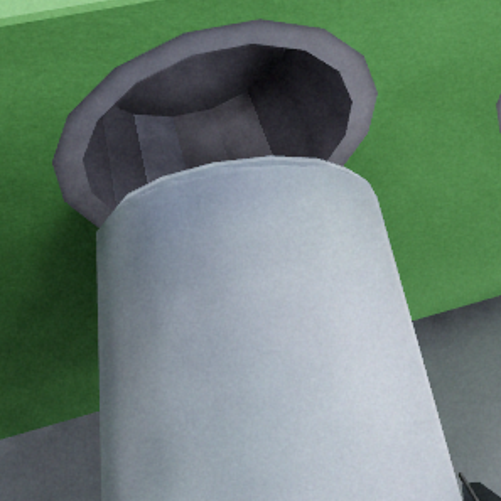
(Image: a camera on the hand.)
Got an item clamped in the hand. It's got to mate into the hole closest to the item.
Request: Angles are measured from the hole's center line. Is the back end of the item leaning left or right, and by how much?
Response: Left, 9°
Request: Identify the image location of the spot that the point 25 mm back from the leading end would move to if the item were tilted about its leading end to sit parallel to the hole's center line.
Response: x=302, y=414
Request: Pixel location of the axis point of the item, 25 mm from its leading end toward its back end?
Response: x=269, y=431
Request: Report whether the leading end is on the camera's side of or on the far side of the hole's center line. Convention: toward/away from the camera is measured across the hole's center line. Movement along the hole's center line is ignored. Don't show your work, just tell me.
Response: Far side
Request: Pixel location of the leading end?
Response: x=235, y=204
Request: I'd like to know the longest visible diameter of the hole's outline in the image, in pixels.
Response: 277 px
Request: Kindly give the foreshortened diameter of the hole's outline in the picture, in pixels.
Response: 167 px
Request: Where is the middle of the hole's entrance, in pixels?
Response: x=223, y=146
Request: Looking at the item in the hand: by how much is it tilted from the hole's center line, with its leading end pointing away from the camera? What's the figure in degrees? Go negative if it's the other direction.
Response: -12
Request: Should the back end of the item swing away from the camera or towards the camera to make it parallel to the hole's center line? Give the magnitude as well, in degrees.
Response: Towards, 12 degrees
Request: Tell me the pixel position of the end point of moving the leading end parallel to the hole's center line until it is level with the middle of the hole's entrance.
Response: x=223, y=166
